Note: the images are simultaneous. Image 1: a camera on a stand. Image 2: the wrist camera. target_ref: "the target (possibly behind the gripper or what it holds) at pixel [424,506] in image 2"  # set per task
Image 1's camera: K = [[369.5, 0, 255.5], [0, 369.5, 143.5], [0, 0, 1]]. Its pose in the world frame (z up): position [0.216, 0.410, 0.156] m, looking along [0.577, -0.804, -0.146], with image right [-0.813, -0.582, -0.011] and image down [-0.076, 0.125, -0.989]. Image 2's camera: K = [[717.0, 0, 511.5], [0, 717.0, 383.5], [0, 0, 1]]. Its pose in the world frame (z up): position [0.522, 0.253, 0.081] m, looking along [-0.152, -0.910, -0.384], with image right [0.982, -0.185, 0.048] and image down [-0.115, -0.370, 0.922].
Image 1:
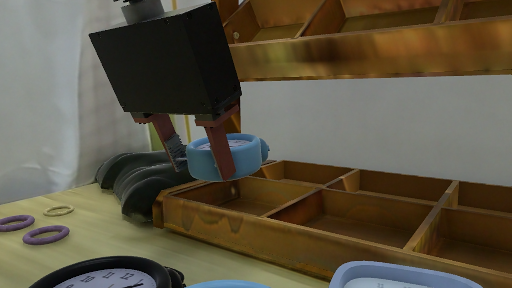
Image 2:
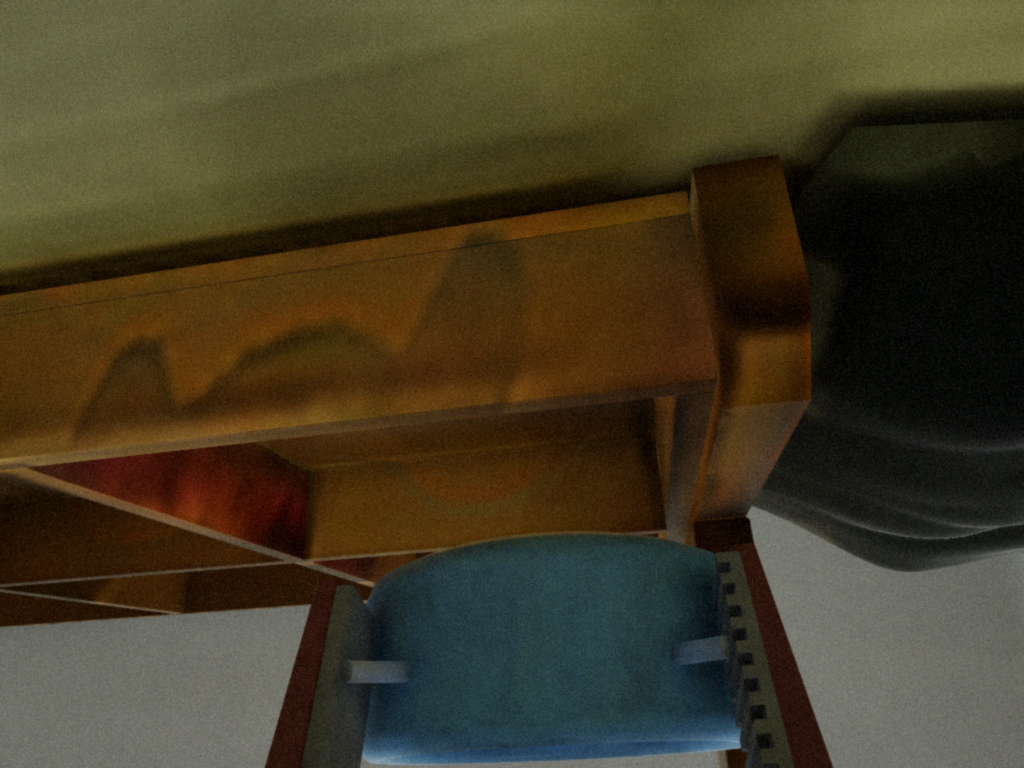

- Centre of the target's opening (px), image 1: (246, 191)
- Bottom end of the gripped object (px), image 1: (226, 171)
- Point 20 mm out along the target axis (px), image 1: (245, 174)
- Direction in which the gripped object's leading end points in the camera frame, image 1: [0.09, 0.97, 0.23]
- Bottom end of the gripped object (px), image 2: (551, 578)
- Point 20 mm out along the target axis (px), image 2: (424, 587)
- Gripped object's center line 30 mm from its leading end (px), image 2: (560, 715)
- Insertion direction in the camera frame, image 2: [-0.05, -0.92, 0.38]
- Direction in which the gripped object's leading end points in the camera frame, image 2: [-0.04, -0.87, 0.49]
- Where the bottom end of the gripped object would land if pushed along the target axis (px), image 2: (545, 497)
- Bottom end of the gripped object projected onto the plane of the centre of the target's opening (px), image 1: (226, 187)
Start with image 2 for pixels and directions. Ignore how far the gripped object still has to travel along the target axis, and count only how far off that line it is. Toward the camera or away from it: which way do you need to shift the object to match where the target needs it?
Away
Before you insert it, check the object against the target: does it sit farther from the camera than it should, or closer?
Closer
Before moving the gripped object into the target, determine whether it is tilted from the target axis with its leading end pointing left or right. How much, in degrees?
Right, 1°
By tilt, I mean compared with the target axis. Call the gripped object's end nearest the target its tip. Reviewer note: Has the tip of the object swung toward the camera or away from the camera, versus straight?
The tip has swung 7° away from the camera.
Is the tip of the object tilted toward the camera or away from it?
away
